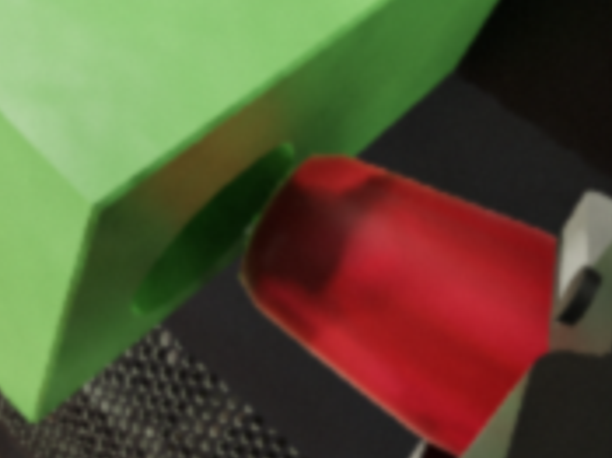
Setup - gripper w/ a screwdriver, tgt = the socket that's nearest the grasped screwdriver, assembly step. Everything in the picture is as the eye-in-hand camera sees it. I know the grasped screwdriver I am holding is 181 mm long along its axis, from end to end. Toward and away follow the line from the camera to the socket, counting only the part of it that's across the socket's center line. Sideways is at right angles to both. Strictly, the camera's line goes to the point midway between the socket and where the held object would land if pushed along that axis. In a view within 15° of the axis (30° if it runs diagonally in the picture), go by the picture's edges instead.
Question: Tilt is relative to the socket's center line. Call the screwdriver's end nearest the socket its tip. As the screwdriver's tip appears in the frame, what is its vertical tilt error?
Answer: Tip tilted down

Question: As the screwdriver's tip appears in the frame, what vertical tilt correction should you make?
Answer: Tip tilted up

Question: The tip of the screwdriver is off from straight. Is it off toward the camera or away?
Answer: toward

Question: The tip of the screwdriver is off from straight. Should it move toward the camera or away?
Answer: away

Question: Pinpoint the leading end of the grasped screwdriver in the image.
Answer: (265, 210)

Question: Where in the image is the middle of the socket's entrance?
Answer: (215, 231)

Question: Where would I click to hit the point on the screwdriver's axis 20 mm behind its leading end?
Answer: (410, 294)

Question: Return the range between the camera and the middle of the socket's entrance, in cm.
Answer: 13.1 cm

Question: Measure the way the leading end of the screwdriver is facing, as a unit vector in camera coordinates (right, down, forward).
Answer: [-0.86, -0.49, 0.13]

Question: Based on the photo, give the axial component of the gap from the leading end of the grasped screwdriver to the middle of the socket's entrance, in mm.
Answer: 3

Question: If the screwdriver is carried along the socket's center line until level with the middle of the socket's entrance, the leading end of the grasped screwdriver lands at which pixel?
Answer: (247, 194)
